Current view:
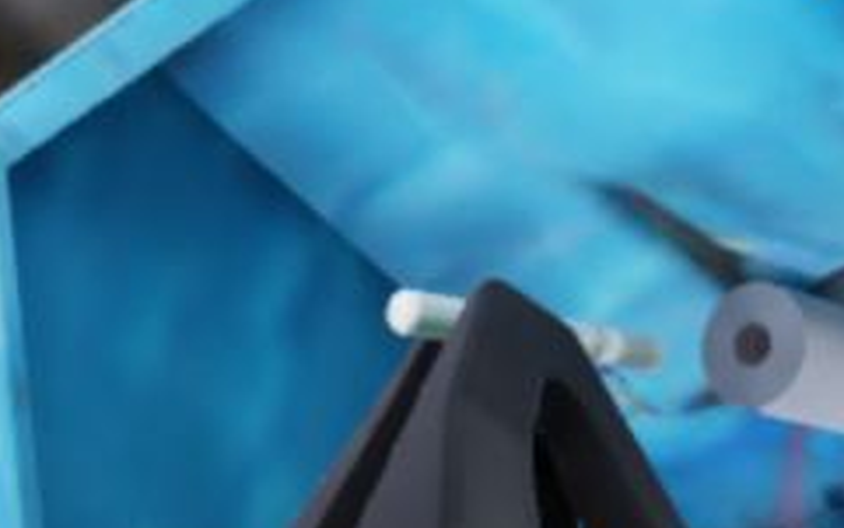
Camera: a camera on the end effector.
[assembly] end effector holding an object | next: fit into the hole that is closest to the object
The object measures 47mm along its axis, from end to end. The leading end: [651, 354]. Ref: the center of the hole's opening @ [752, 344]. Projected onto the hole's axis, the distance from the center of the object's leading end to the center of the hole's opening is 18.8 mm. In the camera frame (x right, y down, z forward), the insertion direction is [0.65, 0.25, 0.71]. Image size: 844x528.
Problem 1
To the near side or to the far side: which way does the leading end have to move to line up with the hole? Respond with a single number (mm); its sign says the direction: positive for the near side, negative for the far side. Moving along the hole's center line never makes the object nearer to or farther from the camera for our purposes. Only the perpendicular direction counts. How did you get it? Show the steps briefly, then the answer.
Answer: Leading end at [651, 354], hole at [752, 344]
Gap along the axis ≈ 18.8 mm
Pushed straight in, it lands at [732, 375]
Its miss has a component of 11.6 px to the far side
Scale that way ≈ 5.72 px/mm
Offset = 11.6 / 5.72 = 2.0 mm
Answer: 2.0
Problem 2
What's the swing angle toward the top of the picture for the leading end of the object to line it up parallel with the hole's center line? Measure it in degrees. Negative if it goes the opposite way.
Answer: -3
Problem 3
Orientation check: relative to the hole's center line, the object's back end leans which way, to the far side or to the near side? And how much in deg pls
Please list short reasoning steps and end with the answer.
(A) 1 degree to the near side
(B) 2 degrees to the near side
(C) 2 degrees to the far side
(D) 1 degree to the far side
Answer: If it were straight, the object would be seen about 39° from end-on
It's seen about 37° from end-on
Its back end leans 39 - 37 = 2° to the near side, so its leading end points to the far side
Answer: B
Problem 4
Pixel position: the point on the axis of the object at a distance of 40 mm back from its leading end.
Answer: [444, 318]
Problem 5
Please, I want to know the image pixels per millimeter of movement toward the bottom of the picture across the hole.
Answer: 7.0
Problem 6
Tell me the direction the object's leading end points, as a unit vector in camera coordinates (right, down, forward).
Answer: [0.63, 0.20, 0.75]
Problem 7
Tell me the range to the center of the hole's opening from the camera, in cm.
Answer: 21.7 cm
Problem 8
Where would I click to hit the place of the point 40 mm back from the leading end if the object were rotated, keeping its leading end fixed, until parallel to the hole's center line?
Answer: [437, 300]
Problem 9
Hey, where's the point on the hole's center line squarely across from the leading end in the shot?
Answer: [672, 321]
